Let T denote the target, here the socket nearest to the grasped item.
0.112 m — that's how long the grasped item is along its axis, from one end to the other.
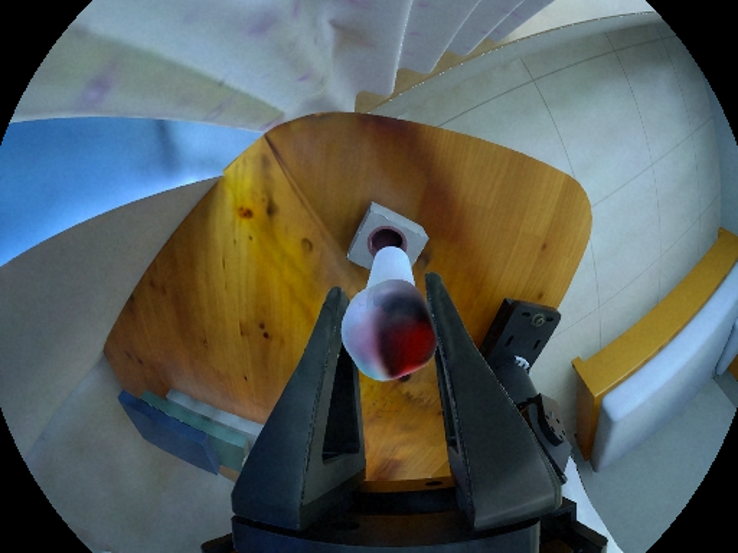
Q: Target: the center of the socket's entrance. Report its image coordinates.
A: [387, 244]
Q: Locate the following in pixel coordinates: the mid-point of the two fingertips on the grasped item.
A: [385, 288]
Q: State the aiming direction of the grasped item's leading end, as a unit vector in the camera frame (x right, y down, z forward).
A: [0.08, -0.29, 0.96]
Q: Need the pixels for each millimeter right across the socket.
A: 1.3
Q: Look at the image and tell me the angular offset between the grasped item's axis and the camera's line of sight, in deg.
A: 14
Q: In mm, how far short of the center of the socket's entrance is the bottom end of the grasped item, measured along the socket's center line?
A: Unclear at this size: about 14 to 35 mm. A closer look would settle it.
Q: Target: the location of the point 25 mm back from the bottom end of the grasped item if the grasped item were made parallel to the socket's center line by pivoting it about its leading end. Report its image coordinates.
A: [393, 279]
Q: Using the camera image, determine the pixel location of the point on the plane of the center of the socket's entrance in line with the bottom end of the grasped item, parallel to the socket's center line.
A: [390, 250]
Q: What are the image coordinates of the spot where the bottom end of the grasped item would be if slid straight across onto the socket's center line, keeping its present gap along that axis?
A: [388, 256]
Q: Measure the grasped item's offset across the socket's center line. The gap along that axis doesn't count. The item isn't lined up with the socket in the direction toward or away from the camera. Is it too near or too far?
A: Too far
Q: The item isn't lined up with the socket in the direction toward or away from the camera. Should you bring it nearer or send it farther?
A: Nearer
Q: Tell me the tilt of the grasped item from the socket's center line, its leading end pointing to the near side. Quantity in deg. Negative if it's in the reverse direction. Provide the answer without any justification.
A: -10
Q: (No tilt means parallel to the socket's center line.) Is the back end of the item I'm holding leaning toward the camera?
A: Yes.
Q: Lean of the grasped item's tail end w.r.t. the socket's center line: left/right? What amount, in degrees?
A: 1° left
